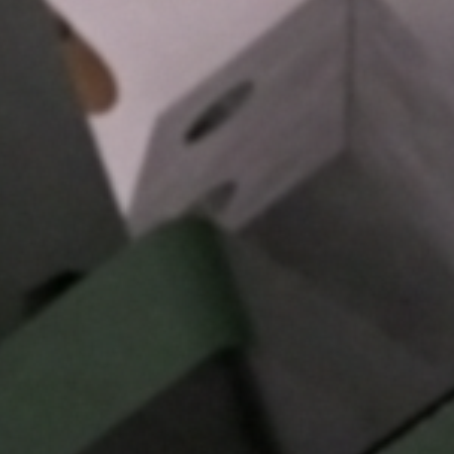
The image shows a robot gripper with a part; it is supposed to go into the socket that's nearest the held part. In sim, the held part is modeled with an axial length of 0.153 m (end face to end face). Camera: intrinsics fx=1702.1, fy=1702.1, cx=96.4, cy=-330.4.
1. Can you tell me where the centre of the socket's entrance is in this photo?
[196, 218]
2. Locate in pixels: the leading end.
[110, 110]
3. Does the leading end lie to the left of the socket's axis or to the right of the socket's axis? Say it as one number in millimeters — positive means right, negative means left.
0.5
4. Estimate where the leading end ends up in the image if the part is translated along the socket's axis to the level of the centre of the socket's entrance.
[200, 213]
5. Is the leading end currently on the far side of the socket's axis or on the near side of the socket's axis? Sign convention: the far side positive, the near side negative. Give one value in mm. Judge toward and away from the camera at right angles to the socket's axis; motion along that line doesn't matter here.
0.2
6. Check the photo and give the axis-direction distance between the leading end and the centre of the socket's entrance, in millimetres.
12.2
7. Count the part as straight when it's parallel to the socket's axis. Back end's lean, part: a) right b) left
b
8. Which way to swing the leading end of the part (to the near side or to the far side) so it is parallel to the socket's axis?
Near side
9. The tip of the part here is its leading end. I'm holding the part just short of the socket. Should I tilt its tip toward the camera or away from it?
Toward the camera.
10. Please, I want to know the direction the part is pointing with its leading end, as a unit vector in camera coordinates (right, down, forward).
[0.67, 0.69, 0.26]
